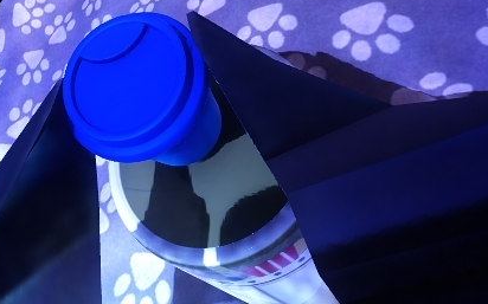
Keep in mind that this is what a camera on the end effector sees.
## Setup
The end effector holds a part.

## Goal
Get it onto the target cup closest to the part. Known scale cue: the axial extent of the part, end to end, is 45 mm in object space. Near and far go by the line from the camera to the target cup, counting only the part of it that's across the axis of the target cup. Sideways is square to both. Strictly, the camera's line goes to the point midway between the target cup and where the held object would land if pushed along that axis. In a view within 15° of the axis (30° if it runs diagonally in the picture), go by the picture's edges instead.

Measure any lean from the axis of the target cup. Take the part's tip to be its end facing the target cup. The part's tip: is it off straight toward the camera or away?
Away, by 14°.
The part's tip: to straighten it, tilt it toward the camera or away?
Toward, by 14°.
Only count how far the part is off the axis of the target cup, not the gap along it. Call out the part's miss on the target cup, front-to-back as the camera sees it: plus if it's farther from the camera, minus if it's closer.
+5 mm
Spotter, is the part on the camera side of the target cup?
No
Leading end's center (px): [181, 124]
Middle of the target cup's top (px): [201, 140]
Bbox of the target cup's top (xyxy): [109, 41, 324, 268]
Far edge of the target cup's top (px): [136, 90]
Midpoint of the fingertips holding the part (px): [130, 62]
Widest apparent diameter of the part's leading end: 84 px
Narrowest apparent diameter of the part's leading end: 77 px
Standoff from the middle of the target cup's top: 8 mm
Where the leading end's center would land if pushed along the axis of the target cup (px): [192, 133]
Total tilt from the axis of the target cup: 14°
